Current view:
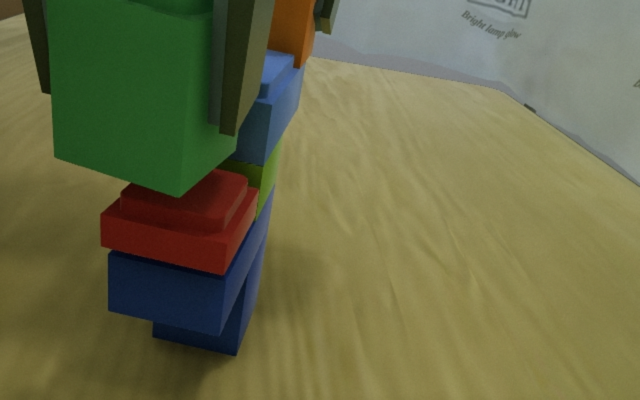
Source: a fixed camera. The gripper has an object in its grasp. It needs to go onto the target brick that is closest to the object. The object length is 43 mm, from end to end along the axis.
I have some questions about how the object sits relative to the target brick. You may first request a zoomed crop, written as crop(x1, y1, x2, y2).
crop(30, 0, 380, 350)
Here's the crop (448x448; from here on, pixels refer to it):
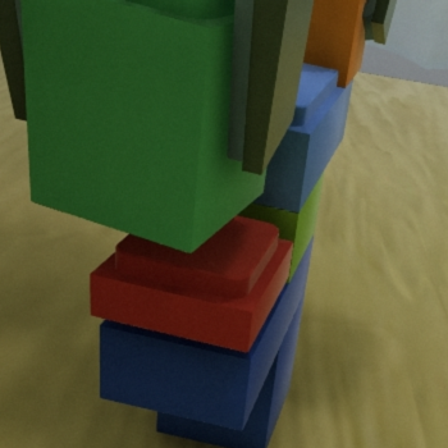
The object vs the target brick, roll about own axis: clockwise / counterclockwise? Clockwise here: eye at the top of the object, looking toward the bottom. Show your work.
Across its bottom, its midline runs from (86, 174) to (231, 220)
Matched to the target brick, that would run from (80, 177) to (235, 216)
So it's rolled about 7° clockwise
=> Clockwise
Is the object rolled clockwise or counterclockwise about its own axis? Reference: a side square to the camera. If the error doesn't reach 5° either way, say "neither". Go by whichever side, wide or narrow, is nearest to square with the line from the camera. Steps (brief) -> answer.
Across its bottom, its midline runs from (86, 174) to (231, 220)
Square to the camera, that would run from (69, 190) to (238, 203)
So it's rolled about 30° clockwise
=> Clockwise
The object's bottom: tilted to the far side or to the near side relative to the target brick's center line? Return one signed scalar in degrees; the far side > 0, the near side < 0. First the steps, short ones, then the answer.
Bottom at (157, 197)
30 mm back along its center line: (165, 44)
If it were straight, that would be at (163, 43)
The difference has a component of 1.1 px to the near side
At about 1.2 px/mm, that's 1.1 / 1.2 = 0.9 mm
Its top leans asin(0.9 / 30) = 2° that way, so its bottom points to the far side
=> +2
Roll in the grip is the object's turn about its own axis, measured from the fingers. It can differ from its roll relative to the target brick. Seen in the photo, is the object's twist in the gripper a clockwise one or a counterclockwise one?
It's a clockwise twist.
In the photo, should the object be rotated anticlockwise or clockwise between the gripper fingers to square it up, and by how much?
It should be rotated 9° anticlockwise between the fingers.
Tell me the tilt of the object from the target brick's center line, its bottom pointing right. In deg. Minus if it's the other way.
-1
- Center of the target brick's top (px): (203, 236)
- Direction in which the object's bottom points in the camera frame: [-0.20, 0.86, 0.47]
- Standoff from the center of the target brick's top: 7.4 mm
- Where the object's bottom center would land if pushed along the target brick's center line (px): (156, 230)
